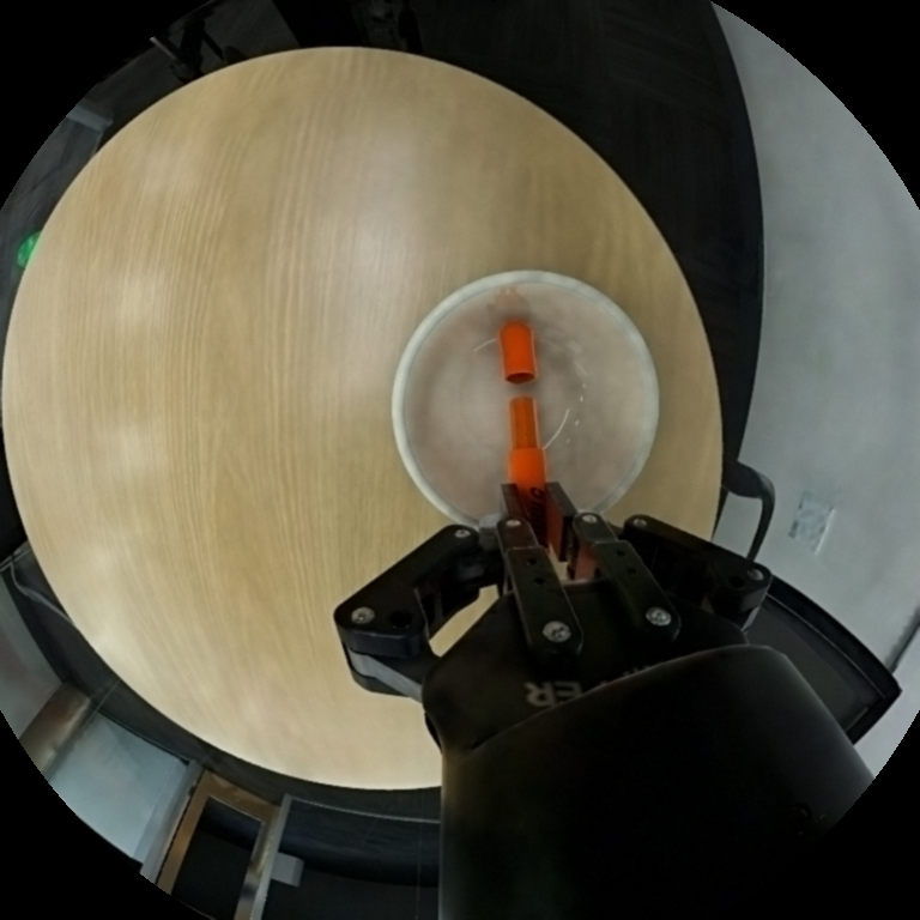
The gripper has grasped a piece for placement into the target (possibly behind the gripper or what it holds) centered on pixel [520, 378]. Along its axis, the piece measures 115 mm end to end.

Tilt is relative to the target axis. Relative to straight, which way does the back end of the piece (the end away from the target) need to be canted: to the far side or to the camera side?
Far side
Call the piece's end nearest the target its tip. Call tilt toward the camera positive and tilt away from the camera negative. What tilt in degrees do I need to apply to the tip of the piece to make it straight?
+5°
